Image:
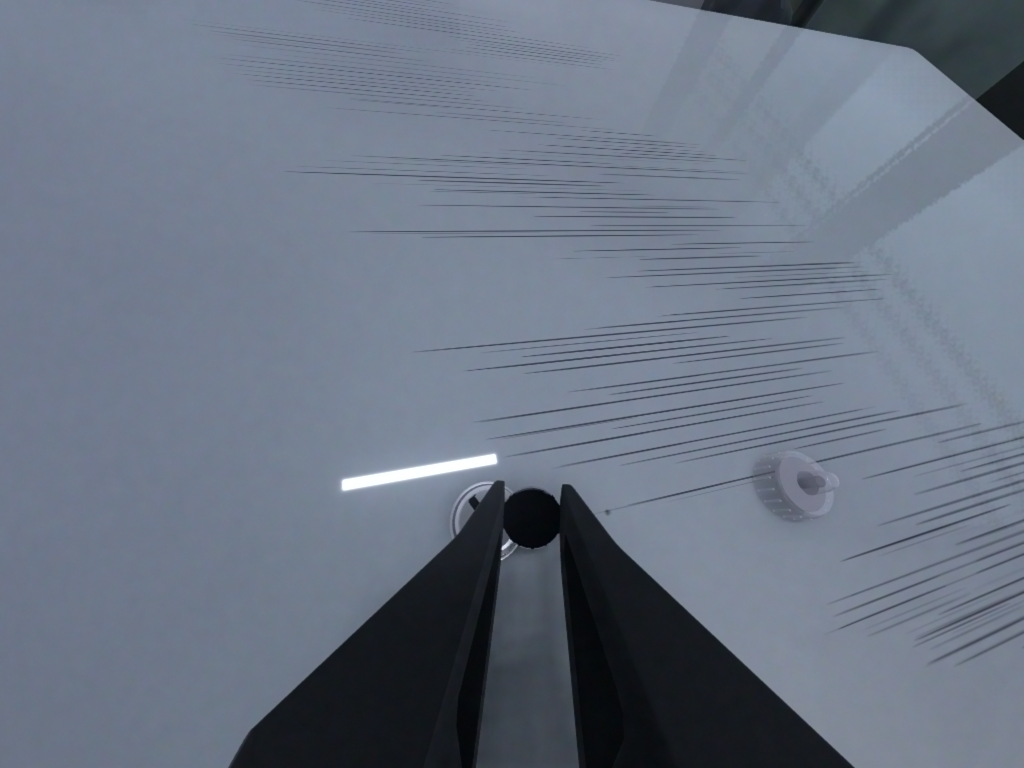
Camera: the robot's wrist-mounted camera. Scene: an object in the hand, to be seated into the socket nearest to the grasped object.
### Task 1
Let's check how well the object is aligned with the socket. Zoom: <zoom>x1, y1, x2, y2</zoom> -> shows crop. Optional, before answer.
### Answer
<zoom>420, 410, 620, 610</zoom>
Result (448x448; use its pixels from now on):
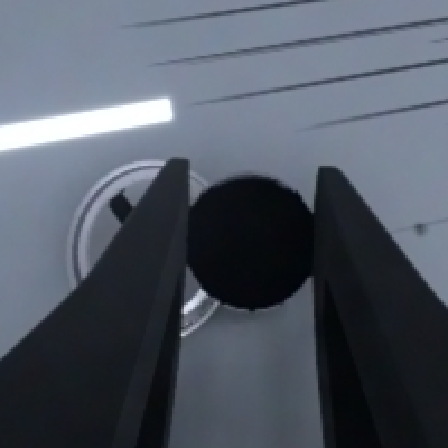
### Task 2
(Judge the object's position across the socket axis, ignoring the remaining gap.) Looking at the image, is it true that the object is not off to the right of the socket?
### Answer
No
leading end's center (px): (250, 235)
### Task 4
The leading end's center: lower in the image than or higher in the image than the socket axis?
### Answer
higher
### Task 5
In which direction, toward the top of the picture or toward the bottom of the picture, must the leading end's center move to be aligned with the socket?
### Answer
down
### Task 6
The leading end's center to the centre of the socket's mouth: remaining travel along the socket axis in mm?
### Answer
Can't tell exactly from nearly end-on: probably 14 to 28 mm. A look from the side would settle it.
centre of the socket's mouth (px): (155, 247)
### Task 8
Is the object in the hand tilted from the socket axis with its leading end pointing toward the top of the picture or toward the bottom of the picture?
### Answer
up
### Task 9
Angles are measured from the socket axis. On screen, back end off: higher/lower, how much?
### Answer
Lower, 21.7°
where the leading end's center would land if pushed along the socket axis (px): (228, 236)
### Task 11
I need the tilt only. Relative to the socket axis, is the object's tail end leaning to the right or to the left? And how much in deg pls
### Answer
Unclear from this view: probably between 27.0 deg left and 1.0 deg right. I'd look again from closer, or from another side.
